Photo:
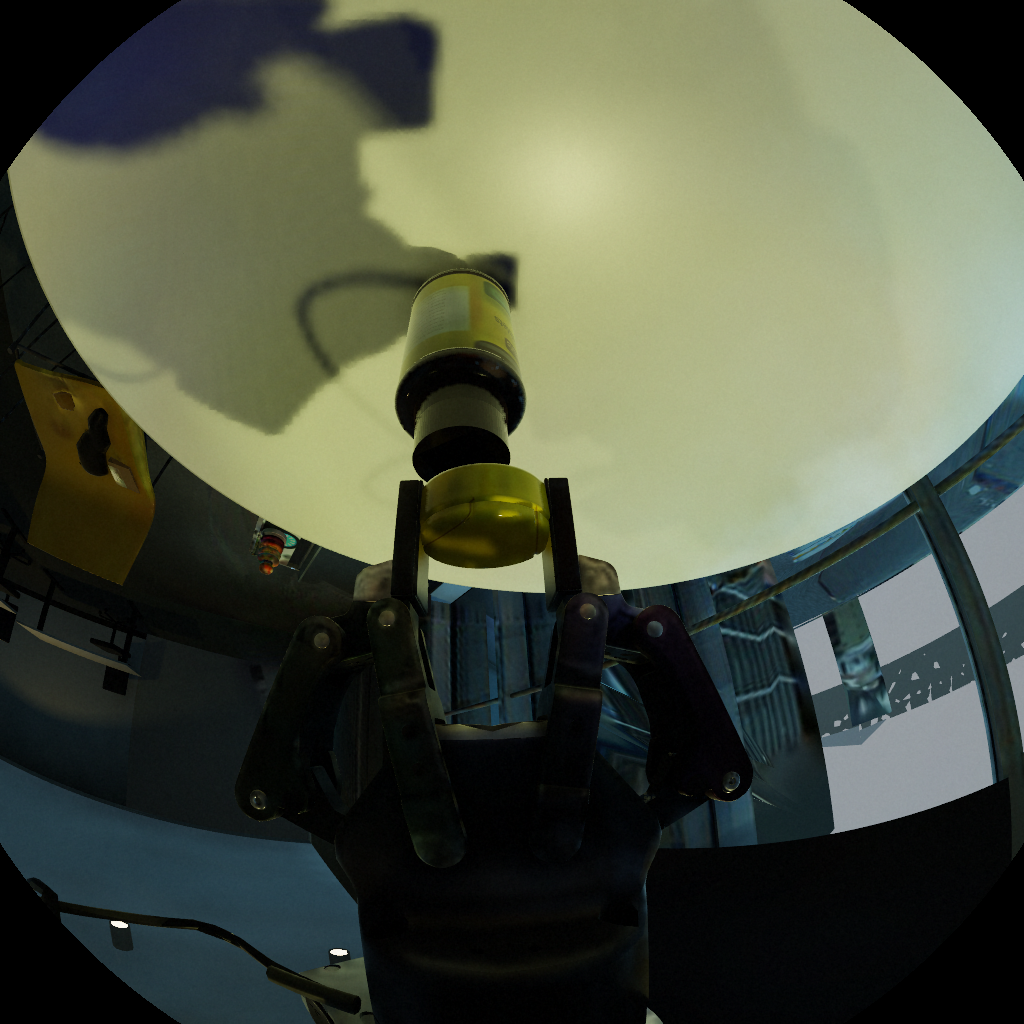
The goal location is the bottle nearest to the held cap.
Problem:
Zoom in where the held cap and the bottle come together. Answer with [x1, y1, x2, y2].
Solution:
[360, 380, 610, 630]
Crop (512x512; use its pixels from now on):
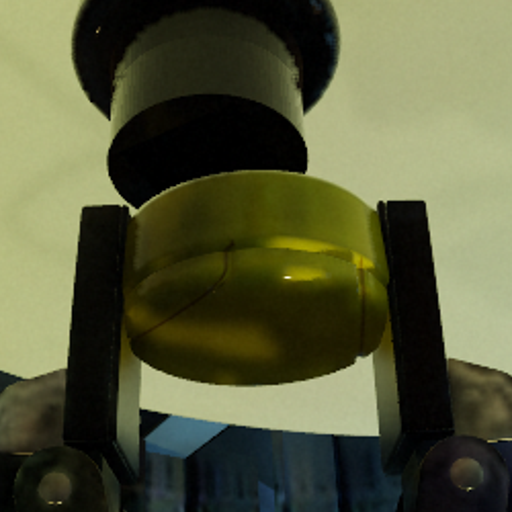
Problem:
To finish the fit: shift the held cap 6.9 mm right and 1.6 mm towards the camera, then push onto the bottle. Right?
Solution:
Not yet. That move goes the wrong way. Tilt the held cap's tail end 5.4 degrees towards the camera, pivoting on its leading end. Shift the held cap 6.9 mm left and 1.6 mm towards the camera. Then slide it straight on.
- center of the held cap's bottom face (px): (253, 245)
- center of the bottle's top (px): (207, 167)
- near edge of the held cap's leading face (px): (254, 170)
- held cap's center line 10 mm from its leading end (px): (255, 303)
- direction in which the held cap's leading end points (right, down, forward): [-0.07, -0.88, 0.48]
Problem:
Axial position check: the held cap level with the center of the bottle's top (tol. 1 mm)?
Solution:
no
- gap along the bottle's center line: 15.0 mm
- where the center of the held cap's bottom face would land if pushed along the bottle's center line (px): (250, 172)
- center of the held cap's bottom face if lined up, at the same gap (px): (208, 241)
